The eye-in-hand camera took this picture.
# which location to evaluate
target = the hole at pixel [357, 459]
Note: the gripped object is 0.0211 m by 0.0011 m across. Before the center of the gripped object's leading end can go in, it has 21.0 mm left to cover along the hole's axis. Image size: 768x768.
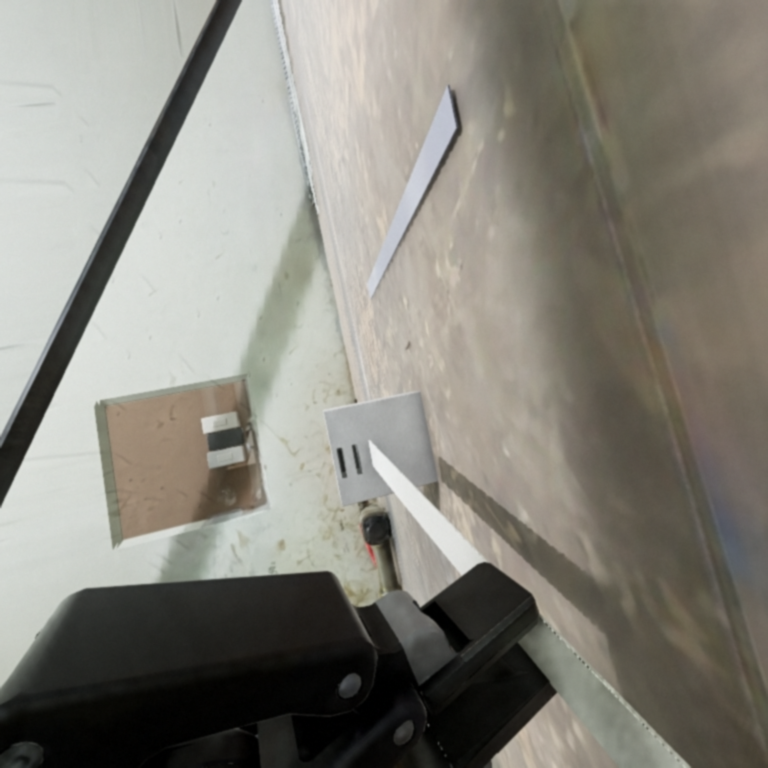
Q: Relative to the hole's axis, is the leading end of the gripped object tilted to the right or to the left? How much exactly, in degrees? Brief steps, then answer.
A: Leading end at (371,453)
50 mm back along its center line: (393,477)
If it were straight, that would be at (383,465)
The difference has a component of 9.6 px to the right
At about 1.6 px/mm, that's 9.6 / 1.6 = 6.0 mm
Its rear end leans asin(6.0 / 50) = 7° that way, so its leading end points to the left
Final answer: 7° left

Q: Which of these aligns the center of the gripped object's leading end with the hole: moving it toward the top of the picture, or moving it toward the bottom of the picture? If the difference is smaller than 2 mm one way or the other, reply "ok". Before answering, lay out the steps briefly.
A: Leading end at (371,453), hole at (357,459)
Gap along the axis ≈ 21.0 mm
Pushed straight in, it lands at (367,449)
Its miss has a component of 9.7 px toward the top of the picture
Scale that way ≈ 1.24 px/mm
Offset = 9.7 / 1.24 = 7.8 mm
Final answer: Down

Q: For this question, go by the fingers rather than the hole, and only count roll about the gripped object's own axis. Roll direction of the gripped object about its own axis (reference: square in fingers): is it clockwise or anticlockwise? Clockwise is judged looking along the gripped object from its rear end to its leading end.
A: Clockwise

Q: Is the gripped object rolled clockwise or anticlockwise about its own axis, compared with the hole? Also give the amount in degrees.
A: 0°

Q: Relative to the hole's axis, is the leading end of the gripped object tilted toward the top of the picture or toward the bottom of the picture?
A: Up

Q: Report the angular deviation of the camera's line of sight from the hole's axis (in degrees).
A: 11

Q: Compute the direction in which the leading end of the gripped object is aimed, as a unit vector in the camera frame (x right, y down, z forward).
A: [-0.30, -0.11, 0.95]

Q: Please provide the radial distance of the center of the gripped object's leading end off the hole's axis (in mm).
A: 11.4
